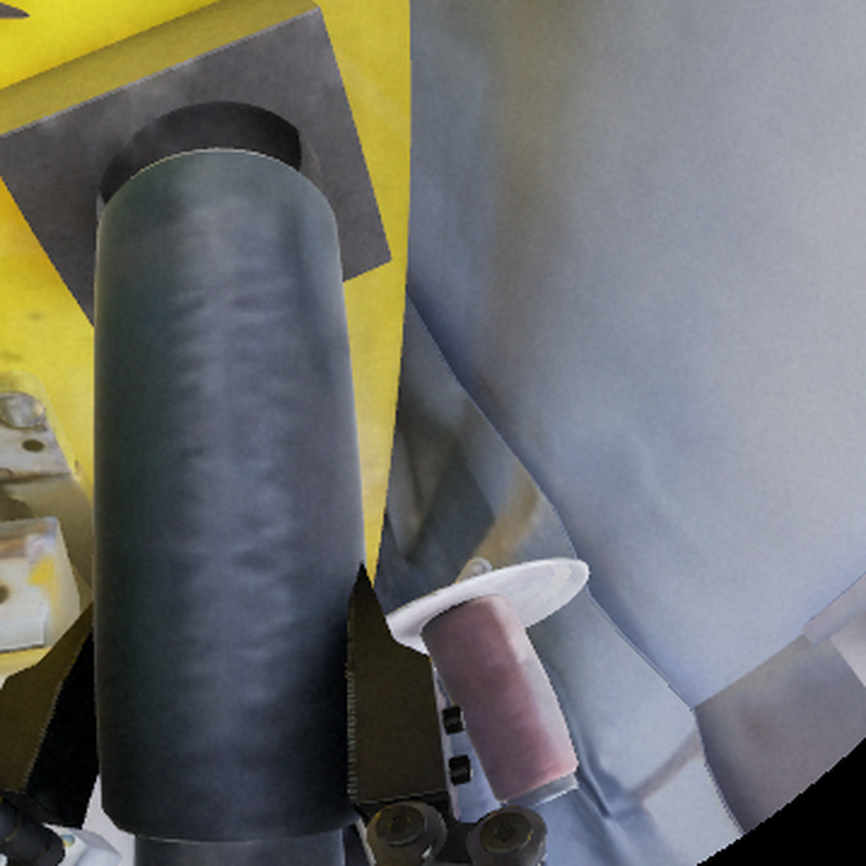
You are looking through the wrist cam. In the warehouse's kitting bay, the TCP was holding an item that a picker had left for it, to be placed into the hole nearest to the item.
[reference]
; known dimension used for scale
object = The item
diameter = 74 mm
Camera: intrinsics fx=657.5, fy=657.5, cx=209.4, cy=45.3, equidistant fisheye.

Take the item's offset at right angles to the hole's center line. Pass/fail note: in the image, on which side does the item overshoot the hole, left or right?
Left
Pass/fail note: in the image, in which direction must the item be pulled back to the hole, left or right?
Right
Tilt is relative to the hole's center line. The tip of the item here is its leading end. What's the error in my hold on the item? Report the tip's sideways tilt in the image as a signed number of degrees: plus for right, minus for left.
10°
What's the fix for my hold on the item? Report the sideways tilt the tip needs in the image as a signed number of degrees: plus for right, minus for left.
-10°
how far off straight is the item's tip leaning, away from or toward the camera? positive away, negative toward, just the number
-7°
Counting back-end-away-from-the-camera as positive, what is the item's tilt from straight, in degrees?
7 degrees
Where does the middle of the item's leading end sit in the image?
x=217, y=235
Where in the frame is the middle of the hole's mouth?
x=213, y=208
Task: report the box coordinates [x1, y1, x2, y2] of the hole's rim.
[97, 102, 323, 296]
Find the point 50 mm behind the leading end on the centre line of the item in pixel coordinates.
x=221, y=368
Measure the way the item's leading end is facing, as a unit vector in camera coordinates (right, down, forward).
[-0.01, -0.47, 0.88]
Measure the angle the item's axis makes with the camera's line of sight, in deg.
45 degrees
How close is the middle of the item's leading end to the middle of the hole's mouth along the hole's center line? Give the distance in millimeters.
16 mm
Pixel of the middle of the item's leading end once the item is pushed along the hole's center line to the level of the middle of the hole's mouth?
x=209, y=208
